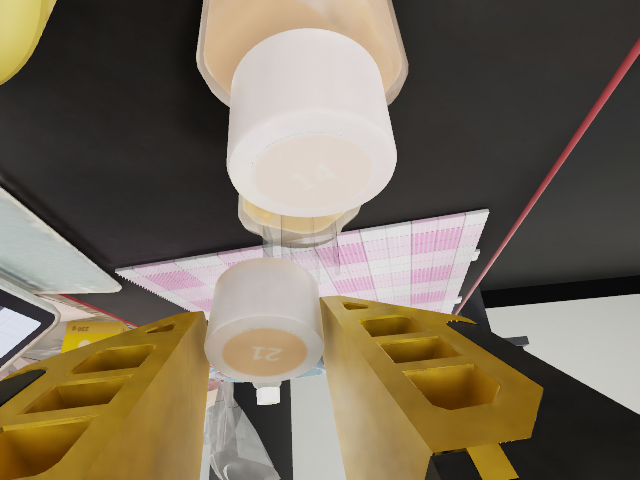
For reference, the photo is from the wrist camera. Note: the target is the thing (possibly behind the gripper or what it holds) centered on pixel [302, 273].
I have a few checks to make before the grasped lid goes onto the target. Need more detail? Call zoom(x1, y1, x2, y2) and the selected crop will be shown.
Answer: zoom(110, 150, 400, 440)
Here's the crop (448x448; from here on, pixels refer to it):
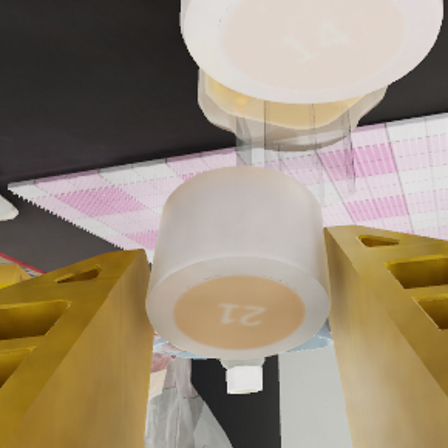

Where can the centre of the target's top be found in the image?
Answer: [297, 190]

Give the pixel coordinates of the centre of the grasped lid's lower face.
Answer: [243, 222]

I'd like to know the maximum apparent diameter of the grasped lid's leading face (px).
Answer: 161 px

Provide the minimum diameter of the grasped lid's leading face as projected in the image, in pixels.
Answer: 107 px

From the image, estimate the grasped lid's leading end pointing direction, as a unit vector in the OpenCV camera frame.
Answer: [-0.08, -0.64, 0.76]

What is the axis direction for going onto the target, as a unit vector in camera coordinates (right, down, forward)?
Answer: [-0.07, -0.89, 0.46]

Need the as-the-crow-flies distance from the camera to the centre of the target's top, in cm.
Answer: 10.7 cm

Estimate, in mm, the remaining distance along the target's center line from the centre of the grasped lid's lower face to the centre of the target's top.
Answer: 6.2 mm

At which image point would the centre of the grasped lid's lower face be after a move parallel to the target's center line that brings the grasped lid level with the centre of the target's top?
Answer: [243, 190]

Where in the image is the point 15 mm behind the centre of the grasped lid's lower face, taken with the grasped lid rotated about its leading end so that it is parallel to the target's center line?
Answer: [243, 308]

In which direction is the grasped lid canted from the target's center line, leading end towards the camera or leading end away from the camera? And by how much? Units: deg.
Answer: away, 22 deg

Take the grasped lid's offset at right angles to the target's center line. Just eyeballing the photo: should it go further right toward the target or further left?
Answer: It should go further right.

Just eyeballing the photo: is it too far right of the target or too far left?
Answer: It's too far left.

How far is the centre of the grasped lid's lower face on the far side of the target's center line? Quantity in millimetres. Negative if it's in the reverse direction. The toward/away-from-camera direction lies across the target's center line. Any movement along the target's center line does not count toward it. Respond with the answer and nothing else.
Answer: -0.9
